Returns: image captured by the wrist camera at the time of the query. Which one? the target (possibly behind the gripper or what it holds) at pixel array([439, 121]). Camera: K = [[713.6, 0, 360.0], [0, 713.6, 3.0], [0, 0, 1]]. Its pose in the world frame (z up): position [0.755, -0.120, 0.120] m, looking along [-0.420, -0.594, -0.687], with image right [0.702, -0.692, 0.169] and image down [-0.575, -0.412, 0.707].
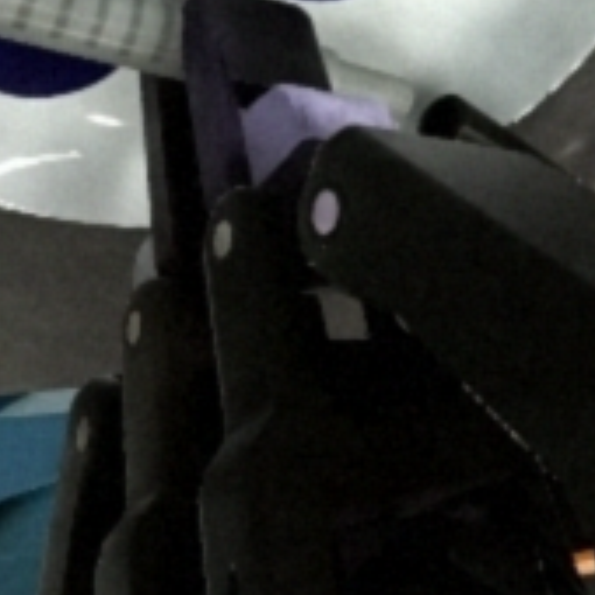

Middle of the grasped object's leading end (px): (398, 98)
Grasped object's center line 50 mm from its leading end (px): (152, 35)
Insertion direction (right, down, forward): [0.71, 0.52, 0.47]
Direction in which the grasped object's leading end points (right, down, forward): [0.79, 0.27, 0.55]
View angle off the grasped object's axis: 52°
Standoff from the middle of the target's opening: 6.7 mm
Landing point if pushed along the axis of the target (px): (422, 114)
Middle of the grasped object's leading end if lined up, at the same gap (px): (416, 105)
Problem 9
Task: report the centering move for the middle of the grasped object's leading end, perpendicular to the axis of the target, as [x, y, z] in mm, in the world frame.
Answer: [3.9, 0.7, 4.3]
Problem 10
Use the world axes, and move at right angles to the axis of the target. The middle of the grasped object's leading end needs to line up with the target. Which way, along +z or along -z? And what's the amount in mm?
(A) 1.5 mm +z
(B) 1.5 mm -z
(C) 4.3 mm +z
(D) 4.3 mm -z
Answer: C
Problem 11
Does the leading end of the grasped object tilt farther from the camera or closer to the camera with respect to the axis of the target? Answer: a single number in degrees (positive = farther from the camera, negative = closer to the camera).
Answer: 5
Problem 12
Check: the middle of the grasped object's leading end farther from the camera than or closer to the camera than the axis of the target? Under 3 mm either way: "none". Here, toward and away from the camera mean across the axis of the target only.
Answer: Farther
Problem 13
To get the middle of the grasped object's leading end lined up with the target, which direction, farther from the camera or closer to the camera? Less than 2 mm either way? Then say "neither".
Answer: Closer
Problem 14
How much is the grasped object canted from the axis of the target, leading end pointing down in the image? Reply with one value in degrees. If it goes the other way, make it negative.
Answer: -15
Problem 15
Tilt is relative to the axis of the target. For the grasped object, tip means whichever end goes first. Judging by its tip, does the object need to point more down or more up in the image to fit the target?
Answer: down
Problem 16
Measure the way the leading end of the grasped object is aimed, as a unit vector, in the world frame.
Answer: [0.17, -0.98, -0.05]
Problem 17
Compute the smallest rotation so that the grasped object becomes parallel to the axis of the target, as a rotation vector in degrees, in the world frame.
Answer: [-12, -2, -10]
